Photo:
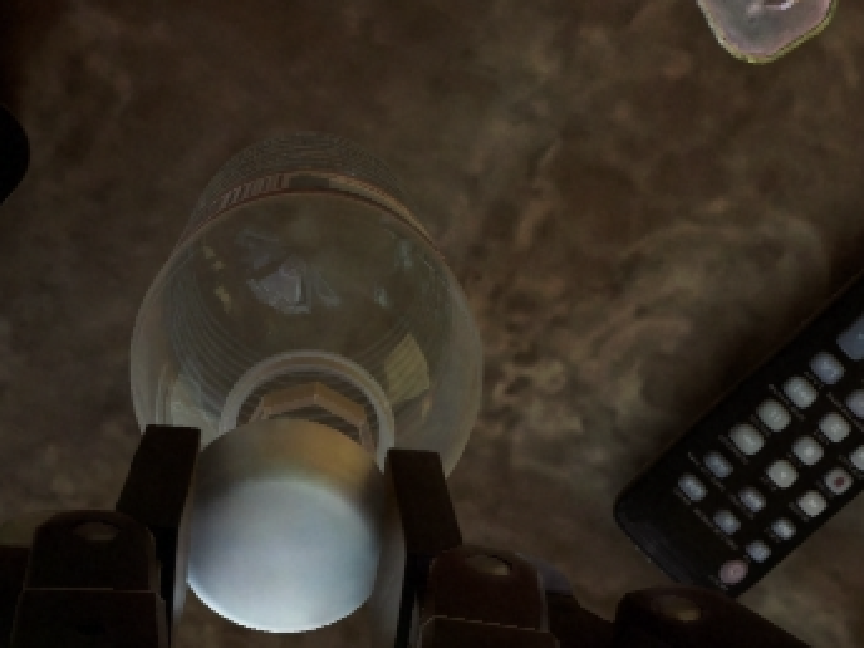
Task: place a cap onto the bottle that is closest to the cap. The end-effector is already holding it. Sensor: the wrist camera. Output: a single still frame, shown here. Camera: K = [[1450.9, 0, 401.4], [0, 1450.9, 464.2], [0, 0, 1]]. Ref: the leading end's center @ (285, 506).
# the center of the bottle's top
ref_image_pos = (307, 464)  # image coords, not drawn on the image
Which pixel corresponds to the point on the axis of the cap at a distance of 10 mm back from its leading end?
(283, 552)
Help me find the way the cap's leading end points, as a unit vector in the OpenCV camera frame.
[-0.03, -0.54, 0.84]
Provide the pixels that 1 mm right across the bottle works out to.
6.7
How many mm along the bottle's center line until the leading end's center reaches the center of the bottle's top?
31.0 mm
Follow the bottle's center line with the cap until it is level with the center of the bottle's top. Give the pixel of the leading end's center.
(288, 434)
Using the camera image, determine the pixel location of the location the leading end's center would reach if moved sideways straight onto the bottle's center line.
(307, 539)
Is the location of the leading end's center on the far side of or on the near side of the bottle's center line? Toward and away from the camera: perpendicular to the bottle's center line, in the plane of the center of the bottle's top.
near side
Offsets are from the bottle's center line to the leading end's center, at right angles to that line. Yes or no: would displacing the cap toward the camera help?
No
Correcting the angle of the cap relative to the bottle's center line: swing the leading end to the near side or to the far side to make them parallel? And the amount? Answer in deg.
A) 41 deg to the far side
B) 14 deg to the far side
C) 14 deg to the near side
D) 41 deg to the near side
B
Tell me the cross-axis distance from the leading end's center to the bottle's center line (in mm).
5.5 mm
